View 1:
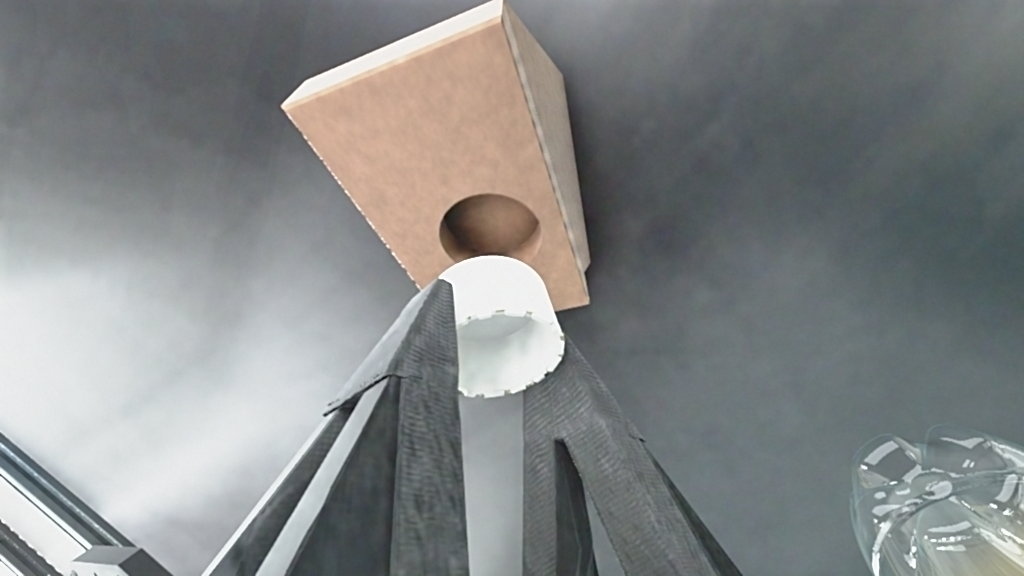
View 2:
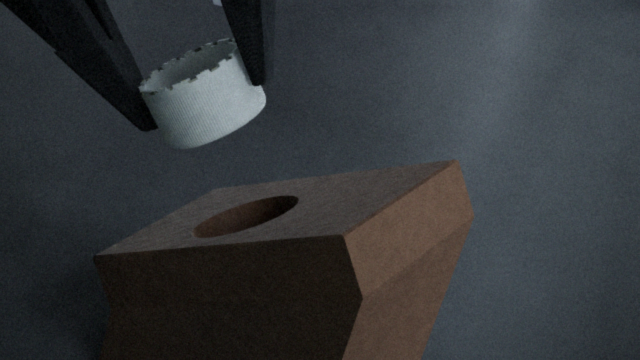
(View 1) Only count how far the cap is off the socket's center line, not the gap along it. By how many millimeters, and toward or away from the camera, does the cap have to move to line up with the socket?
1.9 mm away from the camera.

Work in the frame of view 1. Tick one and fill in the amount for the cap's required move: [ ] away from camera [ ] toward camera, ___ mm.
Away from camera, 1.9 mm

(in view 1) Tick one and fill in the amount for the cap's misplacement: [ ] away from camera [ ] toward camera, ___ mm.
Toward camera, 1.9 mm

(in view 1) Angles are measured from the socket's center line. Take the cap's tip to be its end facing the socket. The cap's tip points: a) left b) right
a

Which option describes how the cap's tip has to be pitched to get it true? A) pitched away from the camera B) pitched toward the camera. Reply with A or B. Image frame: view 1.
B

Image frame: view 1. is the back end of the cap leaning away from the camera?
no

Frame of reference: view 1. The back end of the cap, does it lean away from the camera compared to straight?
No
